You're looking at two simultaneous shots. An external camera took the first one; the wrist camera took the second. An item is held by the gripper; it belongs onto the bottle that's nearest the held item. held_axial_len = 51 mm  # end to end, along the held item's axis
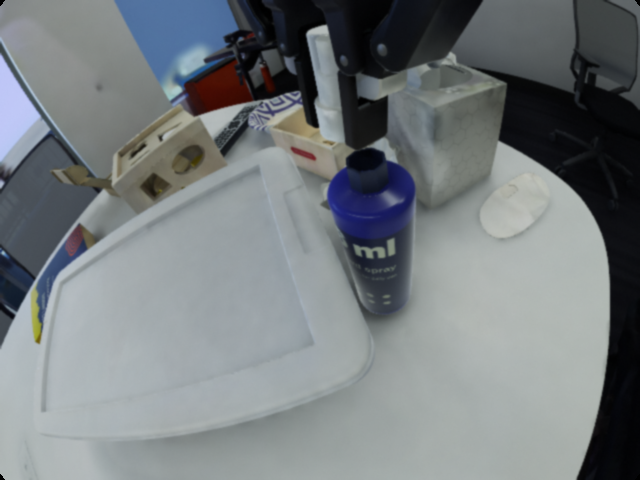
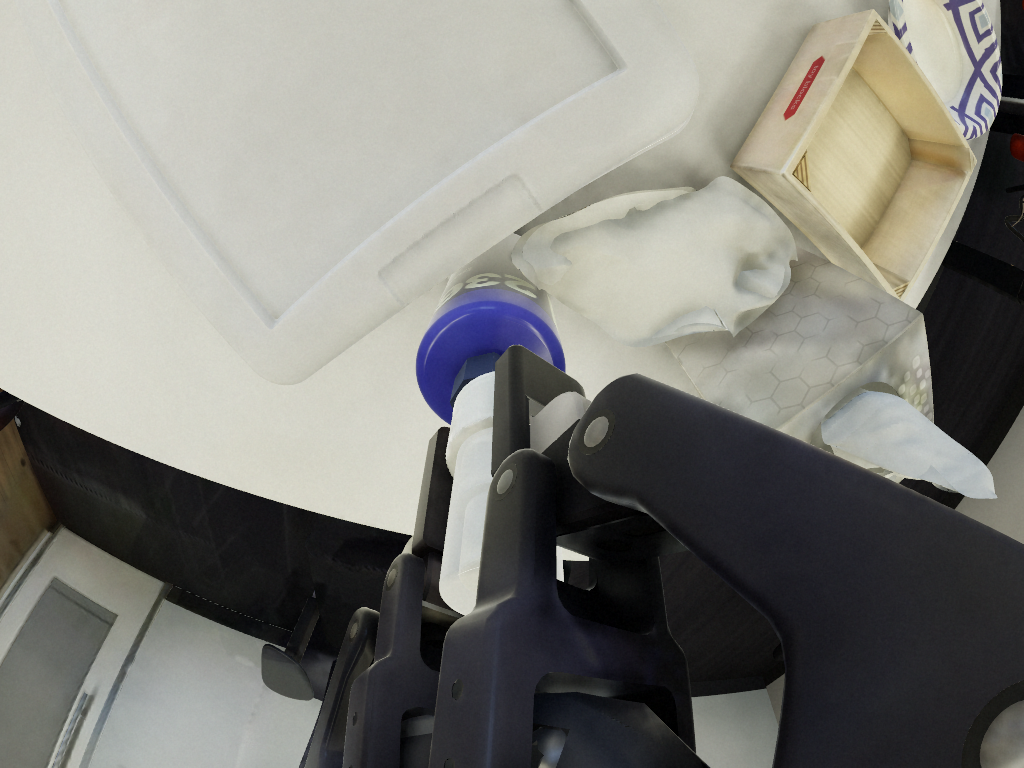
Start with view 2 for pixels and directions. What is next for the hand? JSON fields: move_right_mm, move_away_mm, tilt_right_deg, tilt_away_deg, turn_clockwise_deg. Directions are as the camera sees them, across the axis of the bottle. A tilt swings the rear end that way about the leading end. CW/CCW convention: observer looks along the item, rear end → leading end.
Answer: {"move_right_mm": -5.7, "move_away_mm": 8.1, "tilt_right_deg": 1, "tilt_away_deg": -5, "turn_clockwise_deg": 0}
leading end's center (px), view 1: (347, 127)
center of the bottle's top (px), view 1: (365, 159)
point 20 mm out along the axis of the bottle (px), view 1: (359, 126)
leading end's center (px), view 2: (507, 416)
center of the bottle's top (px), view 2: (487, 406)
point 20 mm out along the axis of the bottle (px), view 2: (483, 448)
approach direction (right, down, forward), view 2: [0.00, -0.49, 0.87]
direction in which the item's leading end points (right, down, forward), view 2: [0.02, -0.57, 0.82]
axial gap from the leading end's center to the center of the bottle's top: 16 mm
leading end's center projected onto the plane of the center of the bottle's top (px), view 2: (508, 384)
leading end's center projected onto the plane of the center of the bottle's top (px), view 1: (353, 152)
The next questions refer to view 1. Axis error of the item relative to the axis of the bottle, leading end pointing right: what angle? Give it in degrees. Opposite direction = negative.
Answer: -4.4
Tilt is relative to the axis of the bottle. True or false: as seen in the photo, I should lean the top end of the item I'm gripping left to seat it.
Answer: True
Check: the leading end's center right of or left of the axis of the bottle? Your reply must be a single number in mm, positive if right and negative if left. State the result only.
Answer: -6
